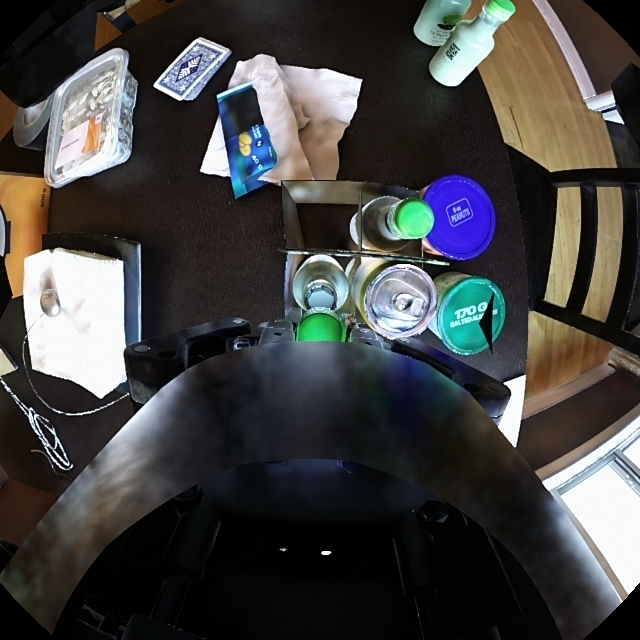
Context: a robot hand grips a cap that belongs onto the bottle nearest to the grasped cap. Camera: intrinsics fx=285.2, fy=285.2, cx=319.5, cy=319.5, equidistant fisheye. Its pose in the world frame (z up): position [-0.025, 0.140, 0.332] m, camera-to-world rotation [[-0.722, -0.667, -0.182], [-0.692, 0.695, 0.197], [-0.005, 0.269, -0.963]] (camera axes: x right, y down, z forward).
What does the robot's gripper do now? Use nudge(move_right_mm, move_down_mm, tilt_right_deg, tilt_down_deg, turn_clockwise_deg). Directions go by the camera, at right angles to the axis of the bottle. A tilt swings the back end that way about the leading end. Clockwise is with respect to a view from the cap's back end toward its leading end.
nudge(0.5, -12.8, 0, 3, 0)
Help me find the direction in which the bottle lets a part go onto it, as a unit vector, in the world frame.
[0.00, 0.00, -1.00]
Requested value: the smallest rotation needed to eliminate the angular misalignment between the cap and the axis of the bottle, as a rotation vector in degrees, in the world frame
[-3, -2, 0]
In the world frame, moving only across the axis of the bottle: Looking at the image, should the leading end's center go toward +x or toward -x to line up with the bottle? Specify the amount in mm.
8.5 mm +x
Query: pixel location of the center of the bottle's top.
(320, 304)
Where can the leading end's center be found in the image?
(319, 327)
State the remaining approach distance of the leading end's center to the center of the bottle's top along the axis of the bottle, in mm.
Can't tell exactly from nearly end-on: probably 0 to 11 mm. A side view would help.
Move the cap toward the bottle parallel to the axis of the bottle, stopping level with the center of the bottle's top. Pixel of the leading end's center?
(319, 324)
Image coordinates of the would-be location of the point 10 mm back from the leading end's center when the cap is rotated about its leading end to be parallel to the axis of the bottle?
(319, 332)
